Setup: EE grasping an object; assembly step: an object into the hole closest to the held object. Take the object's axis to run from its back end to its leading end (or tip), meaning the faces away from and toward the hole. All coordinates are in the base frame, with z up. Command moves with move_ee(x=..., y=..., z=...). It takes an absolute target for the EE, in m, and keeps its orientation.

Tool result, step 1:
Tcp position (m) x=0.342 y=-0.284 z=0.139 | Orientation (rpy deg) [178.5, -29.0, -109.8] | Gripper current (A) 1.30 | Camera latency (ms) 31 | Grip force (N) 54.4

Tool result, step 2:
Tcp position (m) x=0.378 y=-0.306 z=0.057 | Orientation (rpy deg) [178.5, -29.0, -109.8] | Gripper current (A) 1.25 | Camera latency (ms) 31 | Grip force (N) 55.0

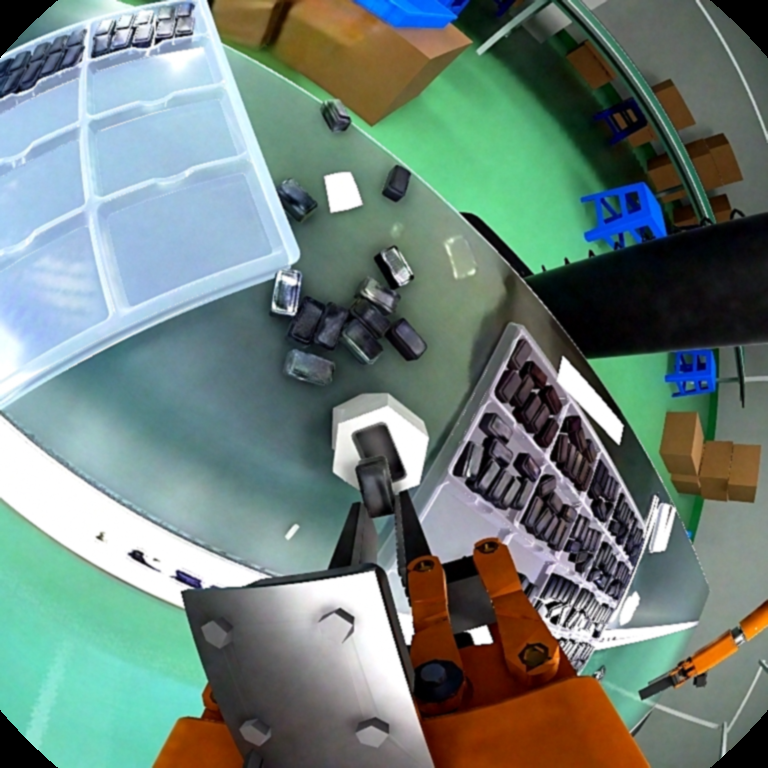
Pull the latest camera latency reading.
31 ms
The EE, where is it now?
x=0.378 y=-0.306 z=0.057
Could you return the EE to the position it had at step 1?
move_ee(x=0.342, y=-0.284, z=0.139)
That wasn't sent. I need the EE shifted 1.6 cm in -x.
move_ee(x=0.362, y=-0.306, z=0.057)
